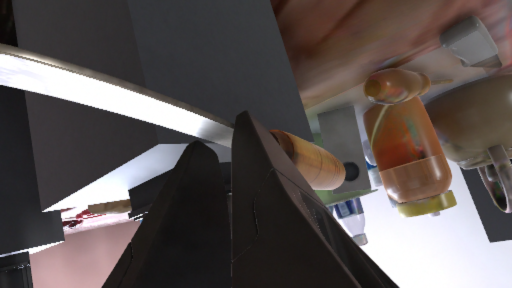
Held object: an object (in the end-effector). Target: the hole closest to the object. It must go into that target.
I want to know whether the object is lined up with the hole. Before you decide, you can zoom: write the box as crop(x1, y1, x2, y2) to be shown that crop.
crop(290, 100, 400, 210)
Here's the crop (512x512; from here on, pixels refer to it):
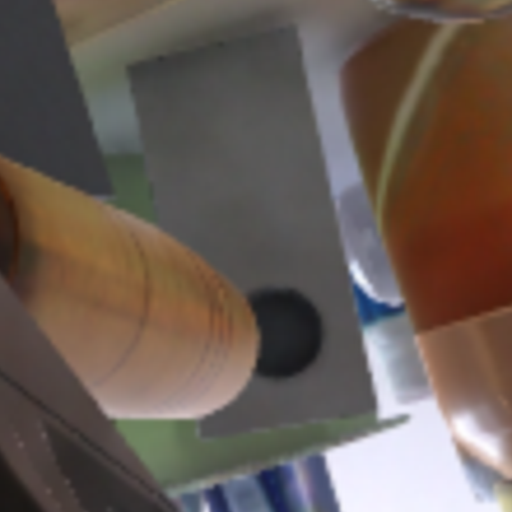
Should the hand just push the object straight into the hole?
No. Swing the object's back end 9.7 deg to the right and 4.4 deg toward the bottom of the picture, pivoting on its leading end. Shift the object 2 mm to the right and 7 mm toward the top of the picture. Then slide it straight in.
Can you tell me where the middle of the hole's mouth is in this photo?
(274, 332)
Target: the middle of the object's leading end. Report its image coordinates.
(181, 341)
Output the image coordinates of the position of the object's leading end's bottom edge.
(181, 419)
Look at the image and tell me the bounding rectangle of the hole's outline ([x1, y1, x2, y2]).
[226, 285, 323, 379]
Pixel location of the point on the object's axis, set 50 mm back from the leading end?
(51, 295)
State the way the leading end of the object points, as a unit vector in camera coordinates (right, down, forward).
[0.47, 0.18, 0.87]
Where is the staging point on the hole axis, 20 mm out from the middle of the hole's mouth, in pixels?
(270, 329)
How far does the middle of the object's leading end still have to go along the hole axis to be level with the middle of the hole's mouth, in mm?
Can't tell exactly from nearly end-on: probably 166 to 209 mm. A look from the side would help.
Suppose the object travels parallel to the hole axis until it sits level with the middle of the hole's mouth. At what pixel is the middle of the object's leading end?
(266, 361)
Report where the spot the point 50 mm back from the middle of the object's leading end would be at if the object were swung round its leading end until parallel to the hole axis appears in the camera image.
(129, 329)
